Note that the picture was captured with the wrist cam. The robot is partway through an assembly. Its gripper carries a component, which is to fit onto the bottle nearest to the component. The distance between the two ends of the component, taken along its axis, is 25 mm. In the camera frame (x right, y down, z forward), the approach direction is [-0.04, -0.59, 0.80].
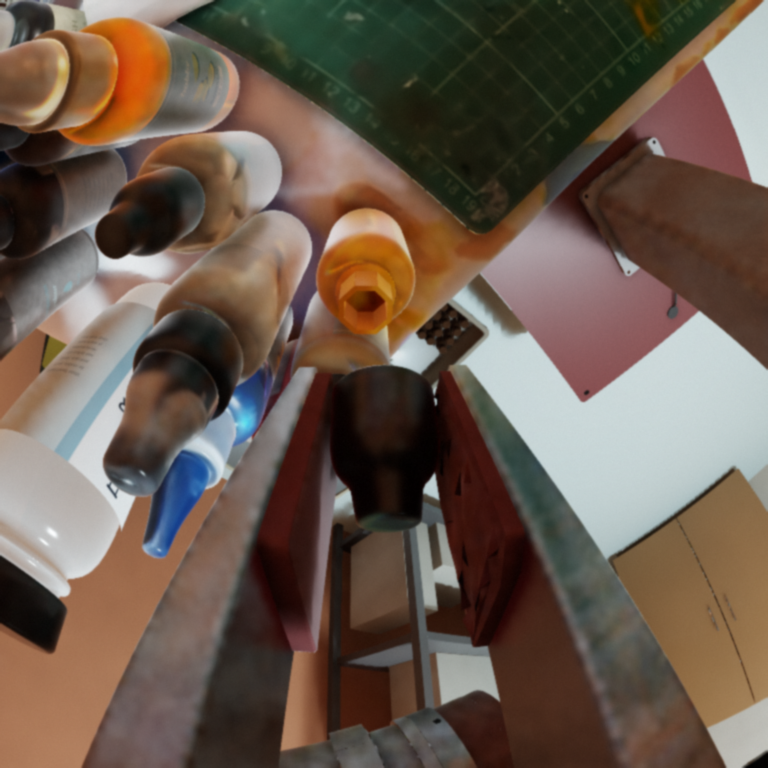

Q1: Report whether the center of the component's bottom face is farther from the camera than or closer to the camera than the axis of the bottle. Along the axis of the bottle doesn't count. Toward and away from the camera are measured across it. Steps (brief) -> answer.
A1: Leading end at (382, 397), bottle at (365, 310)
Gap along the axis ≈ 34.5 mm
Pushed straight on, it lands at (377, 315)
Its miss has a component of 4.9 px farther from the camera
Scale that way ≈ 3.42 px/mm
Offset = 4.9 / 3.42 = 1.4 mm
So: Farther
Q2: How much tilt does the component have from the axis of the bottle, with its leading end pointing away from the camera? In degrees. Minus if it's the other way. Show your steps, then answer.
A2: If it were straight, the component would be seen about 38° from end-on
It's seen about 54° from end-on
Its back end leans 54 - 38 = 16° farther from the camera, so its leading end points closer to the camera
So: -16
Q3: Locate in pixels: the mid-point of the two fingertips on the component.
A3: (383, 421)
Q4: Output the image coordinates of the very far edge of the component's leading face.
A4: (382, 424)
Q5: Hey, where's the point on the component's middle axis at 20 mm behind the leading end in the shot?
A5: (386, 496)
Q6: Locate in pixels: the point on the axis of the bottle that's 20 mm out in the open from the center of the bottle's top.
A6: (365, 350)
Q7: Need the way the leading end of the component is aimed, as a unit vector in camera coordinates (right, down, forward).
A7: [-0.03, -0.79, 0.62]
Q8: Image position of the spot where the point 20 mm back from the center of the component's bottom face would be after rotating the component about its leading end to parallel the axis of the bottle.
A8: (387, 479)
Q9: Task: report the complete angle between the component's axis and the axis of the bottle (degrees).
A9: 15 degrees
